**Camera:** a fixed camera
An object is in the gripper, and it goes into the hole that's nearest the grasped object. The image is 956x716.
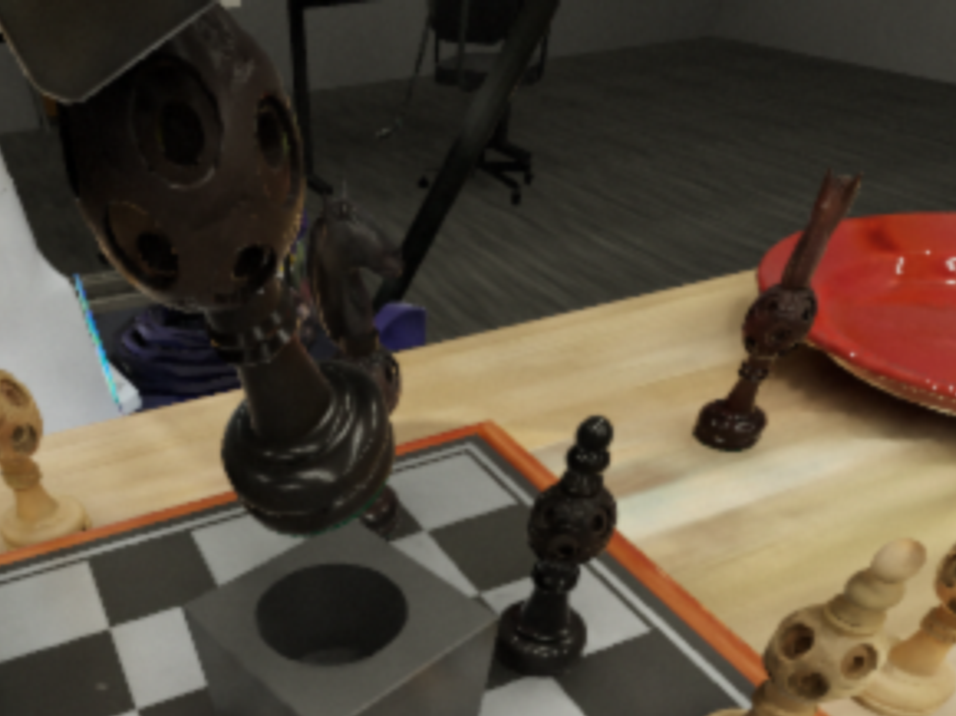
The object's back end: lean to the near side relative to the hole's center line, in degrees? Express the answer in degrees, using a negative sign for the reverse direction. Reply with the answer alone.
14
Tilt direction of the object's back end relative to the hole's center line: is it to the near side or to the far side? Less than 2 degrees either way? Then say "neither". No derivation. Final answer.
Near side
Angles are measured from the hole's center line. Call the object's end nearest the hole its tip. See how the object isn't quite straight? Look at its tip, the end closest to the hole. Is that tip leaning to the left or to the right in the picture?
Right
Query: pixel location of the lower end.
(317, 472)
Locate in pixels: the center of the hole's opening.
(331, 610)
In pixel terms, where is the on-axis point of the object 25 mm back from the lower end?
(263, 340)
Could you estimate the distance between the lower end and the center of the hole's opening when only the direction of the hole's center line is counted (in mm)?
32 mm
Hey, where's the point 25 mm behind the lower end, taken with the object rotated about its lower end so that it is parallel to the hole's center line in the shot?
(304, 307)
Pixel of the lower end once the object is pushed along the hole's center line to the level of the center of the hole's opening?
(328, 610)
